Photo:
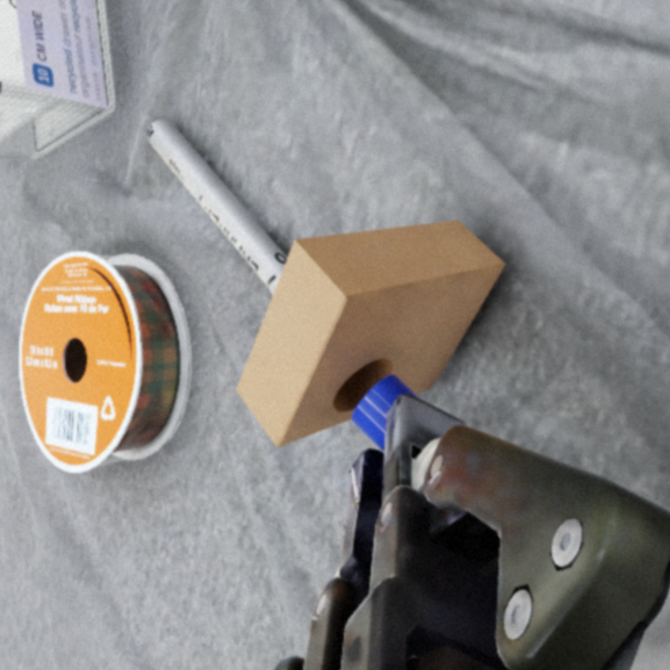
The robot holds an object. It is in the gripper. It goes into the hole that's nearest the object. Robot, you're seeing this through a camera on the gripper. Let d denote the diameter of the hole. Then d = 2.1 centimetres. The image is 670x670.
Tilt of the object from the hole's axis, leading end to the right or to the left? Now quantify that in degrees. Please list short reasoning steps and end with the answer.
Leading end at [373, 397]
10 mm back along its center line: [399, 422]
If it were straight, that would be at [395, 424]
The difference has a component of 4.0 px to the right
At about 3.81 px/mm, that's 4.0 / 3.81 = 1.0 mm
Its back end leans asin(1.0 / 10) = 6° that way, so its leading end points to the left
Final answer: 6° left
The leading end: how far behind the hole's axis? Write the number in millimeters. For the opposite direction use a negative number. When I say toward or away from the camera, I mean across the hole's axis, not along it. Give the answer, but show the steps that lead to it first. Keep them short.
Leading end at [373, 397], hole at [363, 385]
Gap along the axis ≈ 7.8 mm
Pushed straight in, it lands at [356, 377]
Its miss has a component of 10.8 px toward the viewer
Scale that way ≈ 1.46 px/mm
Offset = 10.8 / 1.46 = 7.4 mm
Final answer: -7.4
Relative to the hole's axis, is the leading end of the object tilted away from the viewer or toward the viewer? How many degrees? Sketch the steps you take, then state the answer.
If it were straight, the object would be seen about 67° from end-on
It's seen about 76° from end-on
Its back end leans 76 - 67 = 9° away from the viewer, so its leading end points toward the viewer
Final answer: 9° toward
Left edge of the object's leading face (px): [351, 420]
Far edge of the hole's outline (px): [372, 396]
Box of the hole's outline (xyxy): [333, 358, 392, 411]
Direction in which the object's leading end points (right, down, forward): [-0.73, -0.61, 0.30]
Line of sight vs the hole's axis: 66°
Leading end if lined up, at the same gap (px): [380, 405]
